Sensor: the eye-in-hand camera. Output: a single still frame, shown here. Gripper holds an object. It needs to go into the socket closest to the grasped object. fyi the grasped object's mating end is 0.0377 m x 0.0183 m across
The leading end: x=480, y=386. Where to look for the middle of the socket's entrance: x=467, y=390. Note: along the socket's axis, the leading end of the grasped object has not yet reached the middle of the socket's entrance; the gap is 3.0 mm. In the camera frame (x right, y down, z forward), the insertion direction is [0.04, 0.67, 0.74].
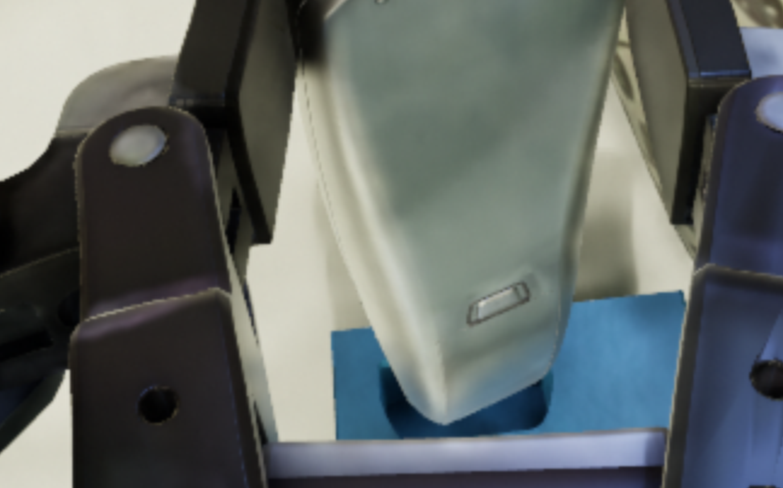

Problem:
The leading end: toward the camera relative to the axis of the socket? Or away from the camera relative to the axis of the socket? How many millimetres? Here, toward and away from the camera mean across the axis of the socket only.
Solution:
Toward, 0.5 mm

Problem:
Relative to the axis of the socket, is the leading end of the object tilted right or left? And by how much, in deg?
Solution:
0°

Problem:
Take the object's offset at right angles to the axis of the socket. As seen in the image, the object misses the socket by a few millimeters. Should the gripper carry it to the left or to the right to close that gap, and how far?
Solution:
To the left, 3.1 mm

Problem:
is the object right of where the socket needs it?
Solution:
yes

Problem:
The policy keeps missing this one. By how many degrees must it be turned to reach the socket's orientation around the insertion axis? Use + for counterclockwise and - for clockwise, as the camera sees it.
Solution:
-17°

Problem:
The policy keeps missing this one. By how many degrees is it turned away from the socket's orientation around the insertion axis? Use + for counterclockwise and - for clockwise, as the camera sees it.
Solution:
17°

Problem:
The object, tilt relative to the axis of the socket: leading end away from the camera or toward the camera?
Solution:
Away

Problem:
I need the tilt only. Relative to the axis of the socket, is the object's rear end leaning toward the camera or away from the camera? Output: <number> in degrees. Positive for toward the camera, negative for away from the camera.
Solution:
6
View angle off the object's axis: 19°
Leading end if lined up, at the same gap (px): x=467, y=385
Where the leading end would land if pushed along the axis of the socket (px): x=480, y=392
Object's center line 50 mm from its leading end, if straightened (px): x=478, y=280
